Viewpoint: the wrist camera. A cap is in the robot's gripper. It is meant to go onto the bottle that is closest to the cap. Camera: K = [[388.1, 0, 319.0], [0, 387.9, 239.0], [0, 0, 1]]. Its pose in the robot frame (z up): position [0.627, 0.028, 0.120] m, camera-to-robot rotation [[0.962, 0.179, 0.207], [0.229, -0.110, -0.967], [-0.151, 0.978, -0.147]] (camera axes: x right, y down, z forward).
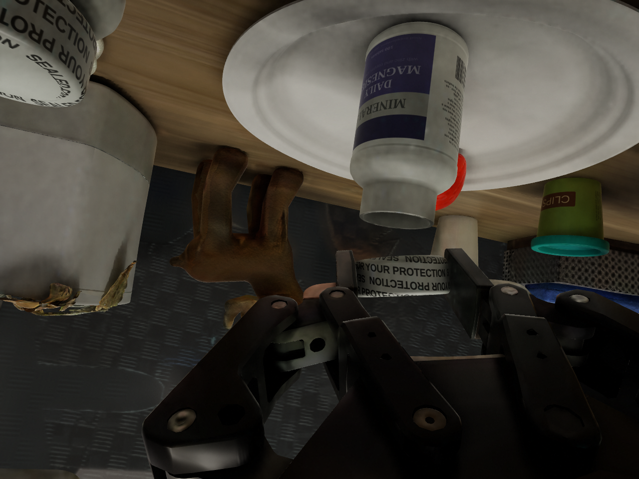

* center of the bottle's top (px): [395, 221]
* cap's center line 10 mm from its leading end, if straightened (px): [395, 282]
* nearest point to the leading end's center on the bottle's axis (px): [391, 258]
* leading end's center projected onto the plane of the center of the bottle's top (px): [403, 222]
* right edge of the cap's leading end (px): [446, 256]
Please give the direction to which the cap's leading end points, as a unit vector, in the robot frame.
[-0.19, -0.03, -0.98]
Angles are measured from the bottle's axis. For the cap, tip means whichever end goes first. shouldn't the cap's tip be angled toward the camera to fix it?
no
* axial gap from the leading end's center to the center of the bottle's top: 16.5 mm
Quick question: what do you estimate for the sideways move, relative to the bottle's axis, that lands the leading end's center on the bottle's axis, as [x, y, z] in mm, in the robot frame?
[-3.2, -0.9, 0.0]
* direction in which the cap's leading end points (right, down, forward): [-0.04, -0.99, 0.14]
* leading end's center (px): [398, 259]
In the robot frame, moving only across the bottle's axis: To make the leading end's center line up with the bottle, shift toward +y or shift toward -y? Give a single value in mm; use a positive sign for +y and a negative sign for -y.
-0.9
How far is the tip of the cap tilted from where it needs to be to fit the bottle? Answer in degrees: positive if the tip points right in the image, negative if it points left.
-10.7°
